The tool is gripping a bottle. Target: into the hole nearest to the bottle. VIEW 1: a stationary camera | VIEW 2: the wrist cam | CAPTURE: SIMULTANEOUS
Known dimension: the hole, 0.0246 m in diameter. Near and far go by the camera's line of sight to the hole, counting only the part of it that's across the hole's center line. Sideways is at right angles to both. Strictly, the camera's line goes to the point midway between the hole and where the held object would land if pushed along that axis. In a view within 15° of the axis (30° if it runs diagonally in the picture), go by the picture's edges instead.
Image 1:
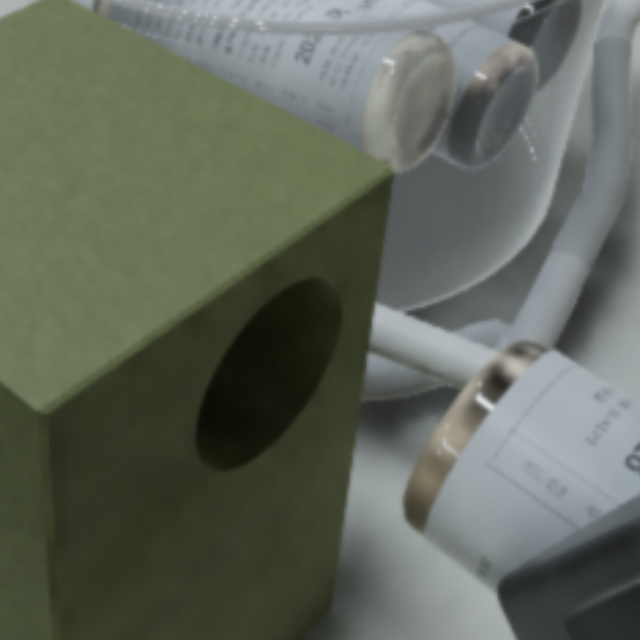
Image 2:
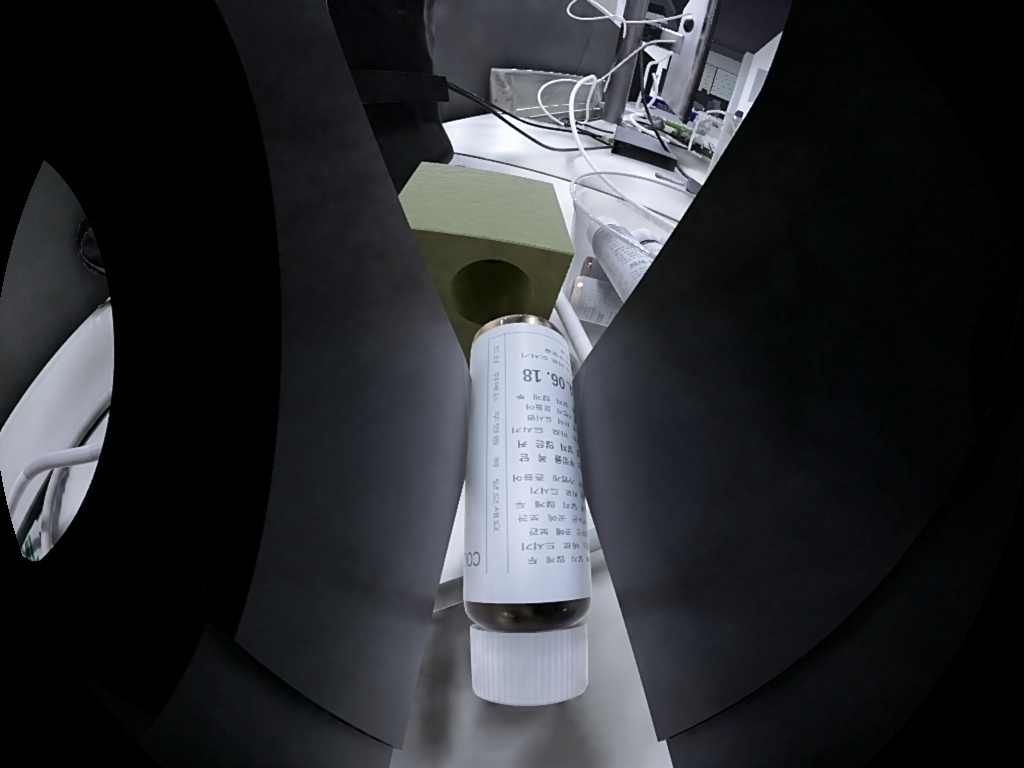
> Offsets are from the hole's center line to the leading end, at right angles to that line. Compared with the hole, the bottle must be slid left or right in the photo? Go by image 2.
Left
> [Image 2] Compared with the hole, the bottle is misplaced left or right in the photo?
Right
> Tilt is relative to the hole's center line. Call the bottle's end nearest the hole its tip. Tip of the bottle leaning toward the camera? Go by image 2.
Yes
